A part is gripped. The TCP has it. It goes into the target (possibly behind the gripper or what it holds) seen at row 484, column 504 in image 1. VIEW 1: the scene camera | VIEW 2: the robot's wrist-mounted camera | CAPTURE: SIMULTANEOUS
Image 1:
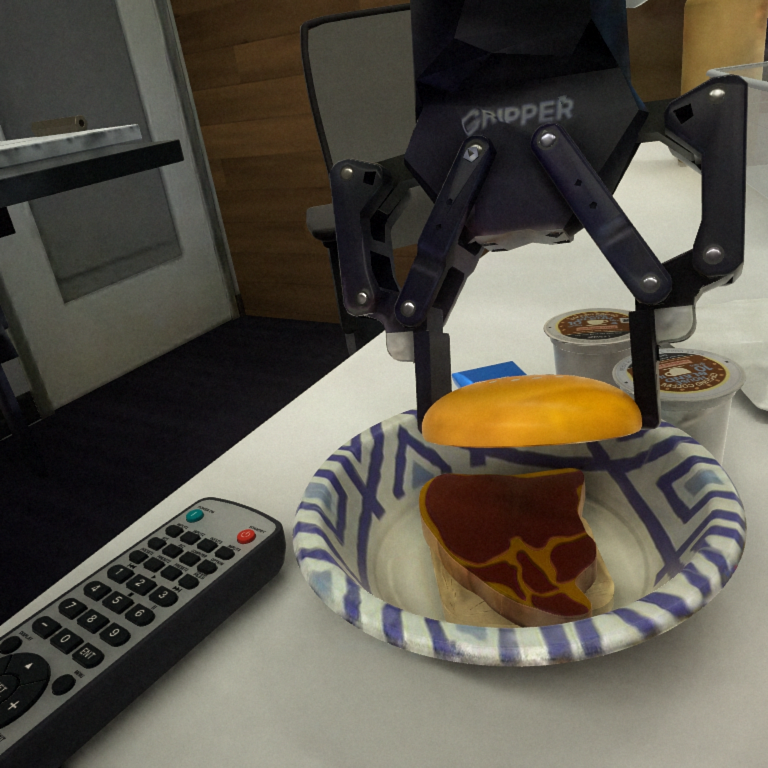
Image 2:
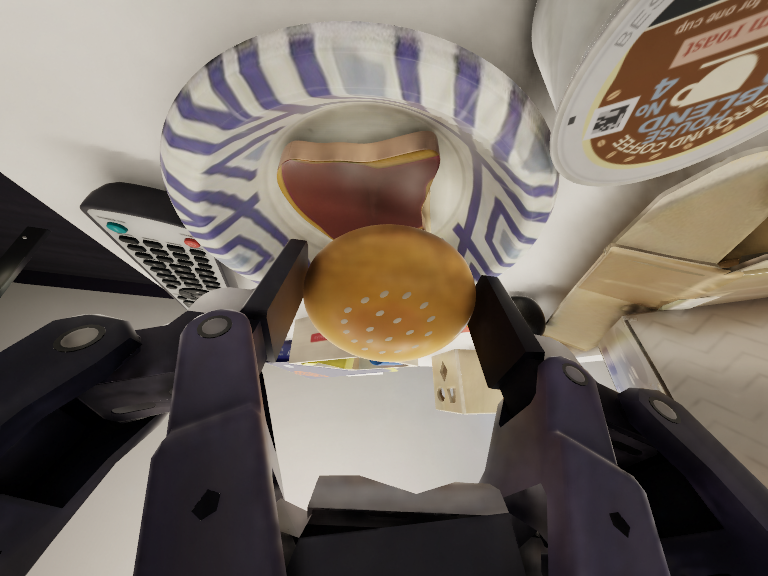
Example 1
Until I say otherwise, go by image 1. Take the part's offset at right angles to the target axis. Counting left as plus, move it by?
9.3 mm
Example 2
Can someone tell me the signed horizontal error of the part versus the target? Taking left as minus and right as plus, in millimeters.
+9.3 mm
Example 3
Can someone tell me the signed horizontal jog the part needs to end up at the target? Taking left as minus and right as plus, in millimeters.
-9.3 mm
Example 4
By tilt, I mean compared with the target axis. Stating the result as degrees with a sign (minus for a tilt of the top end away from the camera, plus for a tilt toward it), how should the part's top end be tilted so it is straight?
+24°
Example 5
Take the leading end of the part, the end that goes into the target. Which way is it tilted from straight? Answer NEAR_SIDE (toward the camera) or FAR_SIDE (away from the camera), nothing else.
NEAR_SIDE
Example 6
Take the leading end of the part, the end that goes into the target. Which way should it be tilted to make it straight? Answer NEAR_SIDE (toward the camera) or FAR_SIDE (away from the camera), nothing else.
FAR_SIDE
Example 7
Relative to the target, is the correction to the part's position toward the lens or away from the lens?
Away from the lens
